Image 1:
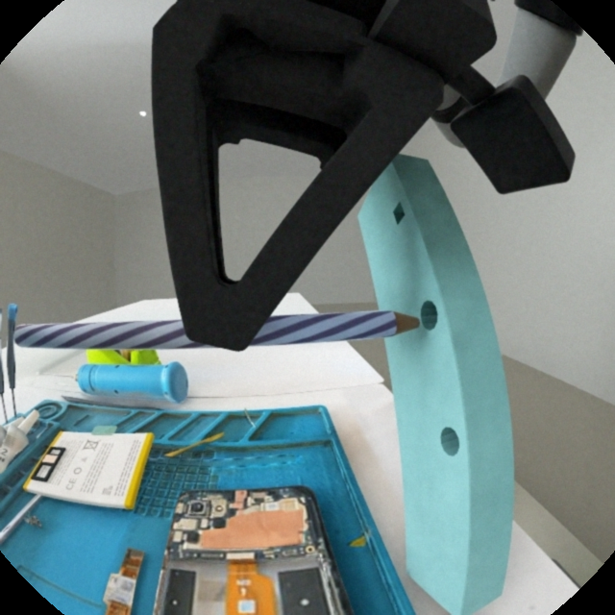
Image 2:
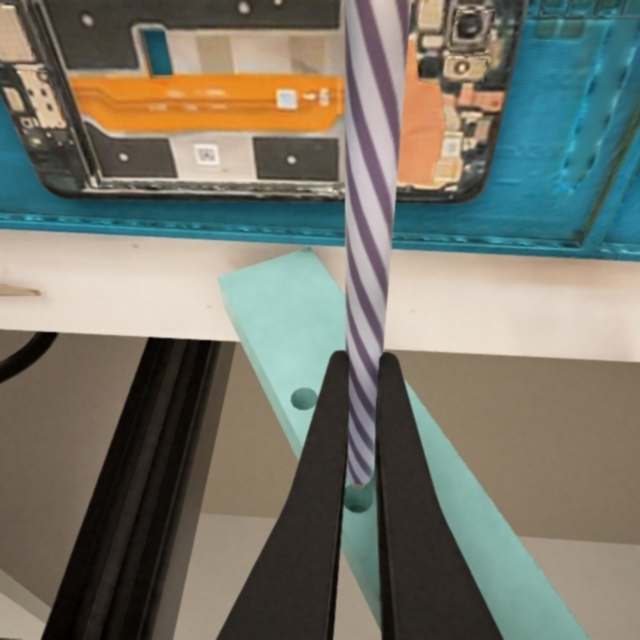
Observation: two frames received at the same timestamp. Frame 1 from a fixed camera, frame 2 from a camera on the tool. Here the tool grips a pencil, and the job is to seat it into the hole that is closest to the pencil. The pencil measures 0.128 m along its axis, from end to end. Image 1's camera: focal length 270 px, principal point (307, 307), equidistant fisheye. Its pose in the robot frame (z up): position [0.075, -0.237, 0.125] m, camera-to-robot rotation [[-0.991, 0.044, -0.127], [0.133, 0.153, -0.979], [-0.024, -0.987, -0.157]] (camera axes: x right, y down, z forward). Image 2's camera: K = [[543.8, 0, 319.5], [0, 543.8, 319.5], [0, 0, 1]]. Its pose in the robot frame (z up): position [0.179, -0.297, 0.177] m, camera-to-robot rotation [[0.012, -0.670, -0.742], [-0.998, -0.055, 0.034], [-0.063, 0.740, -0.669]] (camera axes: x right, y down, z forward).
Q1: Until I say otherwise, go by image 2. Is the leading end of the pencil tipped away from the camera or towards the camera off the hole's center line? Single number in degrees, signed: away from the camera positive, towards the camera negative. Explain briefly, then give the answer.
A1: If it were straight, the pencil would be seen about 25° from end-on
It's seen about 25° from end-on
Its tail end leans 25 - 25 = 0°
Answer: 0
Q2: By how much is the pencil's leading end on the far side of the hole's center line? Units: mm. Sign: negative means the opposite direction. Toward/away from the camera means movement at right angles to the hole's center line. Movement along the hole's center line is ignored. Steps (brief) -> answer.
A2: Image 2: leading end at (358, 485), hole at (357, 497)
Image 1: leading end at (417, 322), hole at (428, 315)
Let g be the gap along the axis, d the offset away from image 2's camera, and s the offset to the right in image 2
s ≈ 0.0 mm
In image 2 it looks 3.3 mm out along the axis: 0.41 g + 0.91 d = 3.3
In image 1 it looks 3.5 mm out along the axis: 0.82 g + 0.14 d + 0.56 s = 3.5
Solving: g = 4.0 mm, d = 1.8 mm
Answer: 1.8
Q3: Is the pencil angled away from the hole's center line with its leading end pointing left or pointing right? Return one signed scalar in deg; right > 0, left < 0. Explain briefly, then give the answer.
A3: Leading end at (358, 485)
50 mm back along its center line: (361, 383)
If it were straight, that would be at (362, 381)
The difference has a component of 0.6 px left
At about 4.69 px/mm, that's 0.6 / 4.69 = 0.1 mm
Its tail end leans asin(0.1 / 50) = 0° that way
Answer: 0
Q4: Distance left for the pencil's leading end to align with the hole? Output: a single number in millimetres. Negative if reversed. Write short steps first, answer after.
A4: Leading end at (358, 485), hole at (357, 497)
Gap along the axis ≈ 4.0 mm
Pushed straight in, it lands at (357, 491)
Its miss has a component of 0.0 px right
Scale that way ≈ 3.5 px/mm
Offset = 0.0 / 3.5 = 0.0 mm
Answer: 0.0
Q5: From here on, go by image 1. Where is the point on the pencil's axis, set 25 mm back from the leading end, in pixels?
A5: (336, 328)
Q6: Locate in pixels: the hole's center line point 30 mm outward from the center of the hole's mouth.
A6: (332, 322)
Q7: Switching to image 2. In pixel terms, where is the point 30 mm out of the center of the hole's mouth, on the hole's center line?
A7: (359, 444)
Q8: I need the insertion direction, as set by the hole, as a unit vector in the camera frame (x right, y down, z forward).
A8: [0.03, 0.67, 0.74]
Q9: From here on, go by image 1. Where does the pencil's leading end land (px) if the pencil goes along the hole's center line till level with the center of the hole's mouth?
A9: (428, 321)
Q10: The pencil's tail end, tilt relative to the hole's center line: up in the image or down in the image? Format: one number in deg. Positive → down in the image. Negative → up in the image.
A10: -1
